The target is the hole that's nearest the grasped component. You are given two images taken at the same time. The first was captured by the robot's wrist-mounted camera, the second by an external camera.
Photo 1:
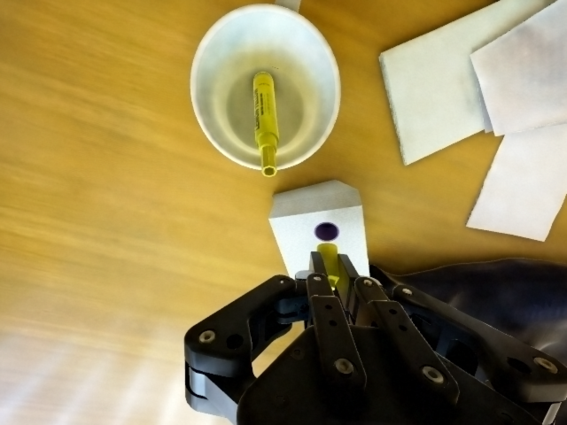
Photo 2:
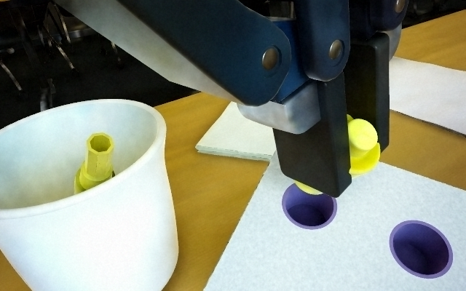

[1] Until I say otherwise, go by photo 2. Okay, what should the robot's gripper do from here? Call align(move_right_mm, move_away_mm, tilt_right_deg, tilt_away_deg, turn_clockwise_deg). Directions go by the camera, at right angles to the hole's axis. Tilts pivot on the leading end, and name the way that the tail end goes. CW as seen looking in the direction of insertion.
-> align(1.6, -0.7, -20, 5, 0)
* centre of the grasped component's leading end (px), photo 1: [326, 247]
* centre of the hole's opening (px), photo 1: [326, 232]
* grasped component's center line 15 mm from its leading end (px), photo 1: [327, 265]
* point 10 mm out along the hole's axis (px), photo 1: [326, 239]
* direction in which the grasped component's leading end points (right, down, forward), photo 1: [0.08, -0.80, 0.59]
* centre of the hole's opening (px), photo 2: [309, 203]
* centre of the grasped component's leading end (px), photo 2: [311, 172]
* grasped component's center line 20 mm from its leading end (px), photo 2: [340, 150]
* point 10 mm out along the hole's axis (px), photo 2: [312, 191]
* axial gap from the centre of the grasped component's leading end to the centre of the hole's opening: 22 mm
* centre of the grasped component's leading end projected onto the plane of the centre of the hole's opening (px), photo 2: [305, 201]
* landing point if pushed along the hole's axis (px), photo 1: [326, 230]
